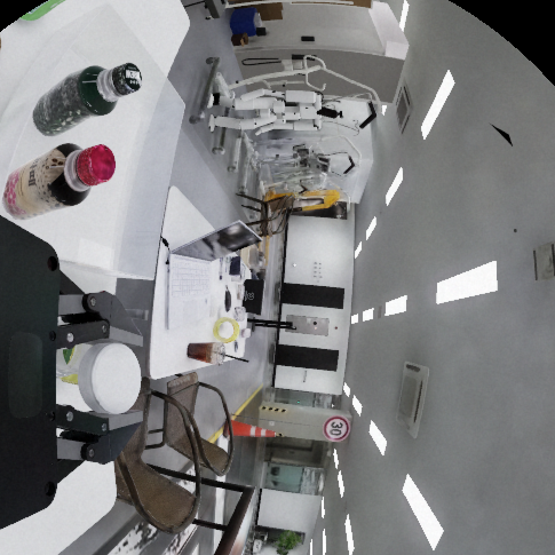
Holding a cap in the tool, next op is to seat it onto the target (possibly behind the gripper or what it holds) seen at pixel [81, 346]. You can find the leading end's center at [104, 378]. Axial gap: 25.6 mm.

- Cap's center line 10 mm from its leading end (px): [116, 378]
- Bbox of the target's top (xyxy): [60, 317, 99, 374]
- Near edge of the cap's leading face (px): [77, 375]
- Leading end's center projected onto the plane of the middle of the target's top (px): [74, 371]
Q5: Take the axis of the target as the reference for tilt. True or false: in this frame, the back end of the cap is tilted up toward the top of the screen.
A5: True
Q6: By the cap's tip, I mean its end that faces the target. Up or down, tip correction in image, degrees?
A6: Up 7°
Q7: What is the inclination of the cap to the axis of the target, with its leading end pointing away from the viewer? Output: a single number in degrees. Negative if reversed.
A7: 9
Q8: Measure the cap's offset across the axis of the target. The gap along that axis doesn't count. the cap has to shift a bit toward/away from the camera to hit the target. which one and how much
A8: away, 2.7 mm
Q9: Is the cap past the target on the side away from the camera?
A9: No
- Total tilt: 11°
